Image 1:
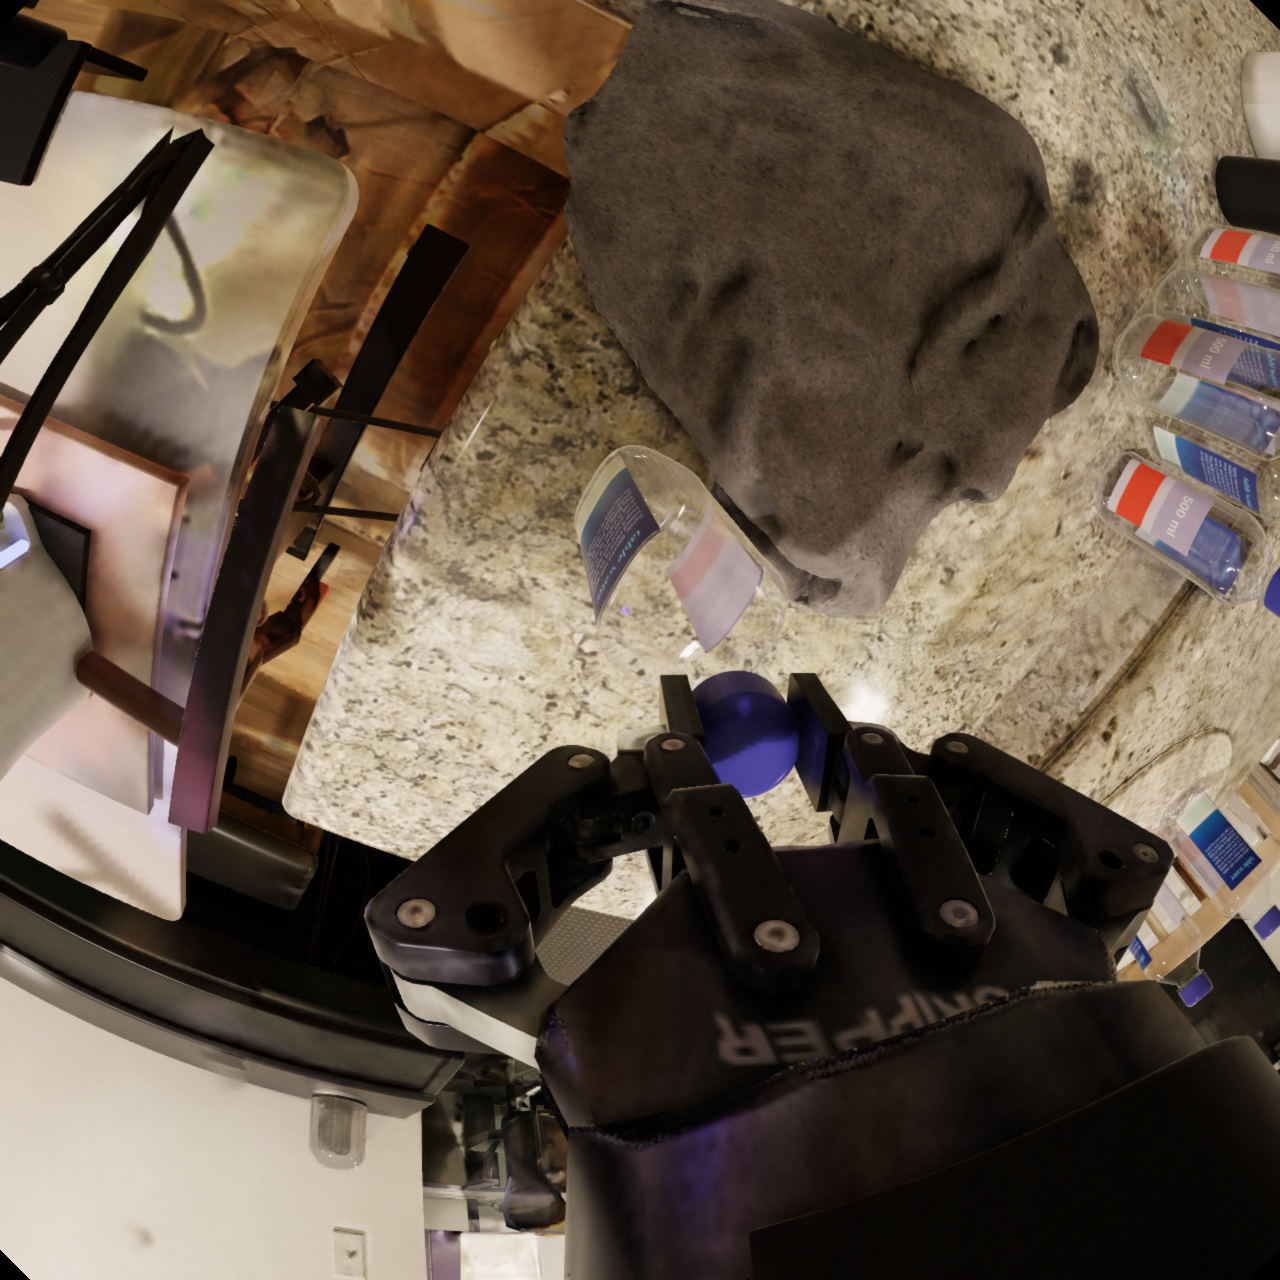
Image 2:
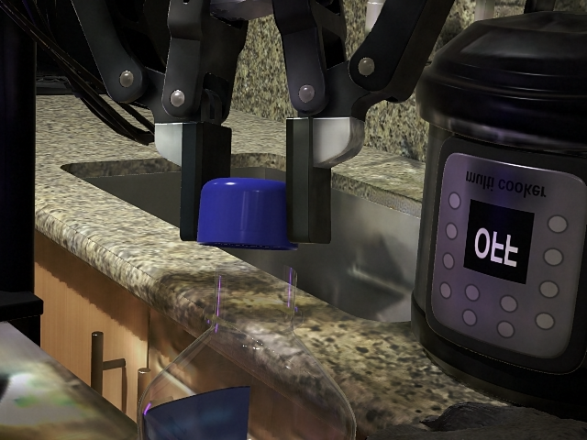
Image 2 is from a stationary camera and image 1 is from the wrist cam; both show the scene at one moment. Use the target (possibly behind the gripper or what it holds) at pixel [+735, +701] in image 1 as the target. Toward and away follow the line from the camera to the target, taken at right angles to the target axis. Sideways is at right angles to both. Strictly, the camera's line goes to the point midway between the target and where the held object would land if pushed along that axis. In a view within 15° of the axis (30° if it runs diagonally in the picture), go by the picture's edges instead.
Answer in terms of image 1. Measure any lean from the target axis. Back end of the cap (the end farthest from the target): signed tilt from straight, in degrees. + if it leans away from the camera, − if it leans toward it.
-18°
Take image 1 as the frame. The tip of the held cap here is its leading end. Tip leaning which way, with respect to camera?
Away from the camera.
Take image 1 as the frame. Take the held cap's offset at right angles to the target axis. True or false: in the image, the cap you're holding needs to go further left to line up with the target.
False
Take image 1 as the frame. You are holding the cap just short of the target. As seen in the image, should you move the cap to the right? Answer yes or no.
Yes
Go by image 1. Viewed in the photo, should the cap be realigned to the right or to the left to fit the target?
Right
